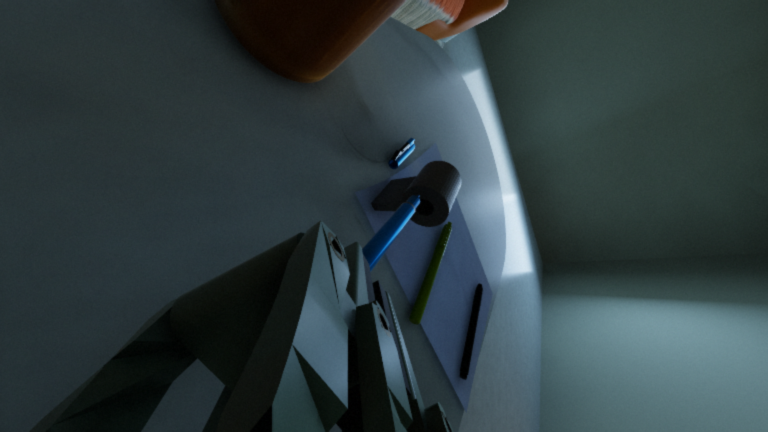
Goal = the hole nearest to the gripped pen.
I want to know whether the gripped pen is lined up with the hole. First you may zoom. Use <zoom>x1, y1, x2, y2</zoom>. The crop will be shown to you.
<zoom>350, 130, 450, 230</zoom>
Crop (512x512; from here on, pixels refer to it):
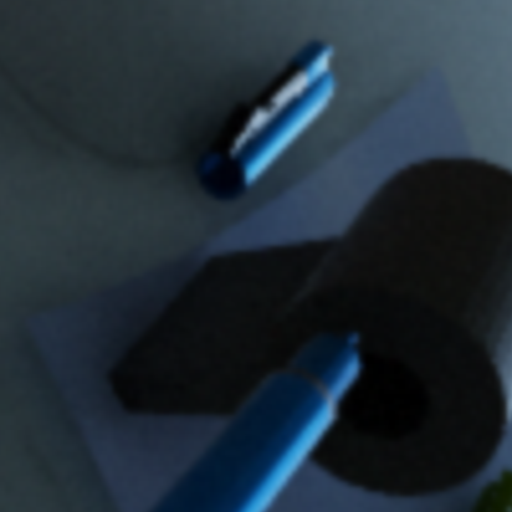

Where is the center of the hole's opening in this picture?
[379, 397]

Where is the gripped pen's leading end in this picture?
[351, 336]

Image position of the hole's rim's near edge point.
[401, 361]

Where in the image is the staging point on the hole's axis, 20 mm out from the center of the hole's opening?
[336, 470]

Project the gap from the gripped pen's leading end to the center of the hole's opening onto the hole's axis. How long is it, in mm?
2.9 mm

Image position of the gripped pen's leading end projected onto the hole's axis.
[373, 407]

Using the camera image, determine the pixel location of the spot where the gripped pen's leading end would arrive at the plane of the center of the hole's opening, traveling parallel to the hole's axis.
[357, 327]

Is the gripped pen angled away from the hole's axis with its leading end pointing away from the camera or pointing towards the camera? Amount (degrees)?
6.2° away

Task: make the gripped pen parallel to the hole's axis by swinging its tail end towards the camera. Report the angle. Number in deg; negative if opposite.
-6.2

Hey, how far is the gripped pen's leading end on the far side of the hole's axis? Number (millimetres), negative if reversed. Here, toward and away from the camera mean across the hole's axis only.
-9.8
